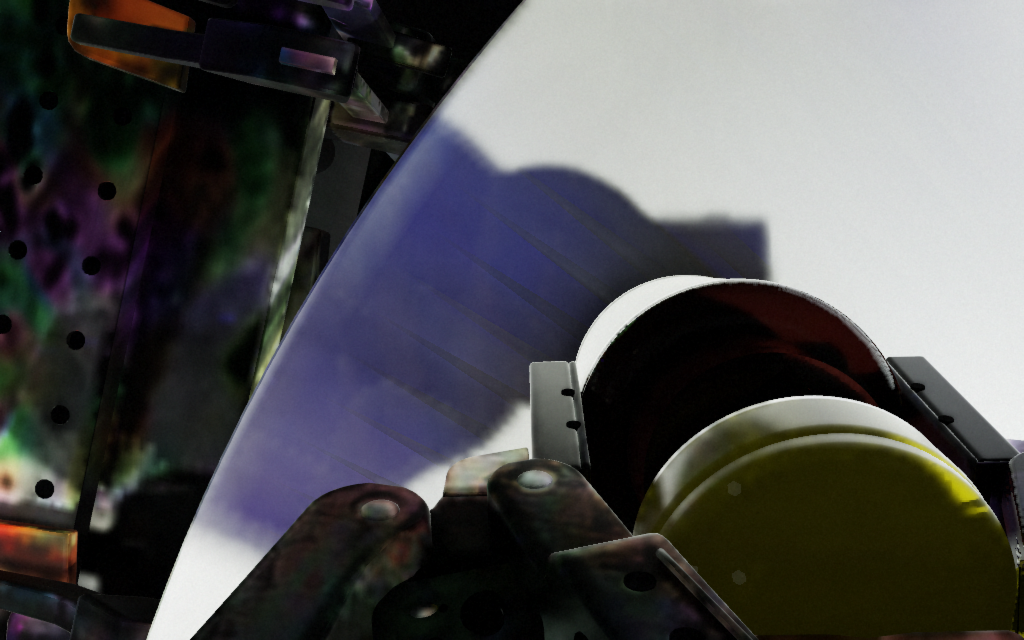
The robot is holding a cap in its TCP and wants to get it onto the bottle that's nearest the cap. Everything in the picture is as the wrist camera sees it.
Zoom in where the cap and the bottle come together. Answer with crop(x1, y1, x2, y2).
crop(530, 160, 1010, 640)
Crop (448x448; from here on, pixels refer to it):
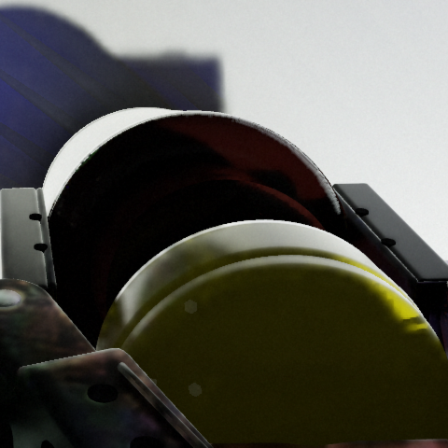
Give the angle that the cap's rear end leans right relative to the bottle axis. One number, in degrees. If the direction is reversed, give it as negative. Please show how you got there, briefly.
Leading end at (249, 363)
10 mm back along its center line: (271, 408)
If it were straight, that would be at (268, 386)
The difference has a component of 4.6 px right
At about 8.67 px/mm, that's 4.6 / 8.67 = 0.5 mm
Its rear end leans asin(0.5 / 10) = 3° that way, so its leading end points left
Answer: 3
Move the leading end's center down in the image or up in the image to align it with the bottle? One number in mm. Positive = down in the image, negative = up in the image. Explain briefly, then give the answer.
Leading end at (249, 363), bottle at (225, 298)
Gap along the axis ≈ 8.5 mm
Pushed straight on, it lands at (236, 346)
Its miss has a component of 48.1 px down in the image
Scale that way ≈ 7.31 px/mm
Offset = 48.1 / 7.31 = 6.6 mm
Answer: -6.6
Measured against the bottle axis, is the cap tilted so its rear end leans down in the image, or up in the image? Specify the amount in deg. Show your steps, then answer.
Leading end at (249, 363)
10 mm back along its center line: (271, 408)
If it were straight, that would be at (268, 386)
The difference has a component of 23.0 px down in the image
At about 8.43 px/mm, that's 23.0 / 8.43 = 2.7 mm
Its rear end leans asin(2.7 / 10) = 16° that way, so its leading end points up in the image
Answer: down, 16°
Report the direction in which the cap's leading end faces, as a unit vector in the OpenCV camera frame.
[0.00, -0.32, 0.95]
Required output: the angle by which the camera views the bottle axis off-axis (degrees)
16°
